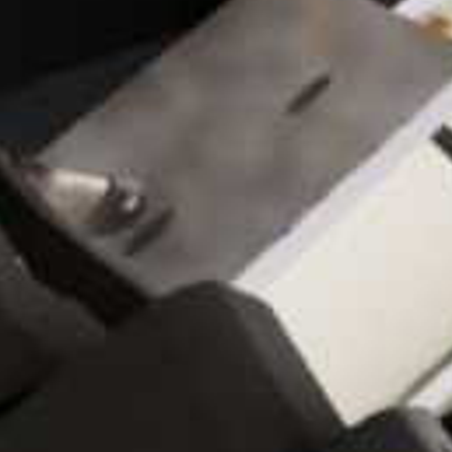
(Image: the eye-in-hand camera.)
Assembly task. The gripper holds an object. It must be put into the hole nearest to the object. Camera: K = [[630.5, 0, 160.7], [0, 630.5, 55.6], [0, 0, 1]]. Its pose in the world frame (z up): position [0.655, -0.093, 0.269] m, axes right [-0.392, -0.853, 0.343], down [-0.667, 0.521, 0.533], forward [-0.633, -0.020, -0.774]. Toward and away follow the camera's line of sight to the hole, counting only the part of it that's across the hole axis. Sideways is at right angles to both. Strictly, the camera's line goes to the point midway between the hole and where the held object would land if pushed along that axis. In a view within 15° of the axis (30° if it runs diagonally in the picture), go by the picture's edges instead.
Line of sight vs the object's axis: 29 deg
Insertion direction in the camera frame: [0.39, 0.67, 0.63]
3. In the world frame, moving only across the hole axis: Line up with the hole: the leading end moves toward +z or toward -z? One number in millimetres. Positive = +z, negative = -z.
-2
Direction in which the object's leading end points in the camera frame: [0.43, 0.37, 0.82]
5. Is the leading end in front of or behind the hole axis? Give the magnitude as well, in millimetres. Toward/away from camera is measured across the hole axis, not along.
In front, 2 mm
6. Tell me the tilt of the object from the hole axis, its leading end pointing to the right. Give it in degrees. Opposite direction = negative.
15
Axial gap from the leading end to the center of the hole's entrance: 11 mm
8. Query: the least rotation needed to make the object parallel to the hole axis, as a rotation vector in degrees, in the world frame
[0, 17, -11]
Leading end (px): [140, 218]
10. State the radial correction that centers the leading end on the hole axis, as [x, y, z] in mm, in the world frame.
[0.0, 0.9, -1.7]
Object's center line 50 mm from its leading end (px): [48, 188]
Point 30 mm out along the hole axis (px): [109, 183]
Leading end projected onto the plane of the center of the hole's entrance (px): [153, 235]
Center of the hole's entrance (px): [149, 233]
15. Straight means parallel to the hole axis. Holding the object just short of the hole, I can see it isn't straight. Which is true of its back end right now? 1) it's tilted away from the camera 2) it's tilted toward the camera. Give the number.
2
